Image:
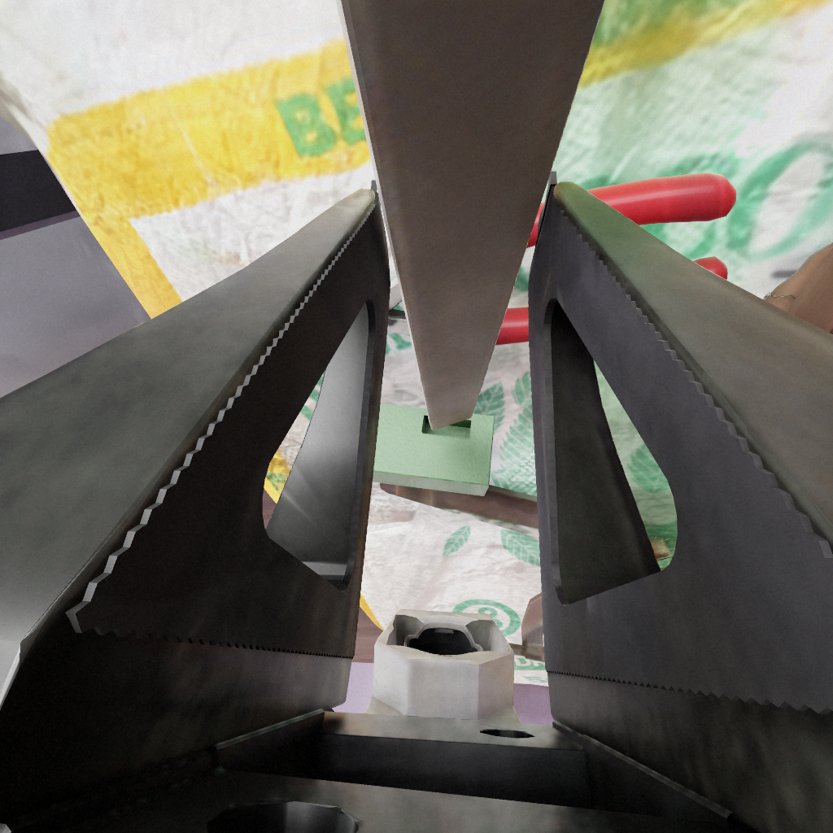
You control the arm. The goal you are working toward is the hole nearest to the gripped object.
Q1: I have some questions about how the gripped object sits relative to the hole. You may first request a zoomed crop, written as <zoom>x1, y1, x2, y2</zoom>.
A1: <zoom>360, 330, 520, 490</zoom>
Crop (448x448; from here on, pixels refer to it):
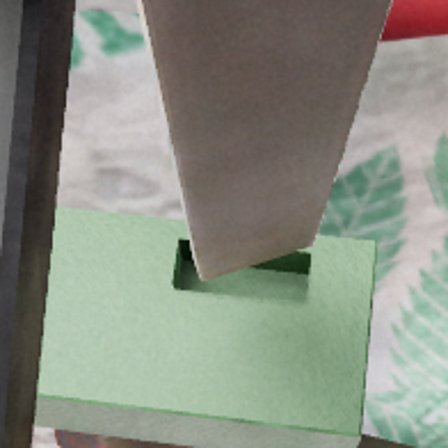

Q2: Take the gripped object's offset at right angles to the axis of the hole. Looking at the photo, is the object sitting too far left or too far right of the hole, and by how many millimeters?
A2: Too far right, 2.3 mm

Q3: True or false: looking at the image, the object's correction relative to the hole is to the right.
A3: False

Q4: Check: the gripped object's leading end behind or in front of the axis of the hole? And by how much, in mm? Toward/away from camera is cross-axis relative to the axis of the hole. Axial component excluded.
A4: In front, 7.1 mm

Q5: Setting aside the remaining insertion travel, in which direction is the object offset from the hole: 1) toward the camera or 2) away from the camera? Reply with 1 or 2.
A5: 1

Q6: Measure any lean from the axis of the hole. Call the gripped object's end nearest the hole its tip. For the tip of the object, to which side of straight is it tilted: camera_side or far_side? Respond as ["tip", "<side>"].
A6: ["tip", "far_side"]

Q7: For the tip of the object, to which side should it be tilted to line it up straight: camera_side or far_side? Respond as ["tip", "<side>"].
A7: ["tip", "camera_side"]

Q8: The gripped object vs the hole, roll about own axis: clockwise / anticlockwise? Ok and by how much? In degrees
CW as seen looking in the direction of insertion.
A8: Anticlockwise, 25°

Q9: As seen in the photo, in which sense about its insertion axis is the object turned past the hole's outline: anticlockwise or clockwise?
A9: anticlockwise

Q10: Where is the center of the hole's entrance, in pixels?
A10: (241, 270)

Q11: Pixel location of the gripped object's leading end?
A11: (254, 251)

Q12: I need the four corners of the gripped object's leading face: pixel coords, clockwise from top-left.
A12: (193, 257), (306, 220), (316, 246), (201, 283)

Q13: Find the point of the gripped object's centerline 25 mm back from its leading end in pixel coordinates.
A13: (255, 216)

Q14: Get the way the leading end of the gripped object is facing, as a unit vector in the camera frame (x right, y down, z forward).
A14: [0.07, 0.22, 0.97]

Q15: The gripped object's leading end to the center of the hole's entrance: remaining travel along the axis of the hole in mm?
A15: 31.7 mm

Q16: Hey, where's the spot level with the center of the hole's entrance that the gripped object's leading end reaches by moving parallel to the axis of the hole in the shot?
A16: (252, 305)
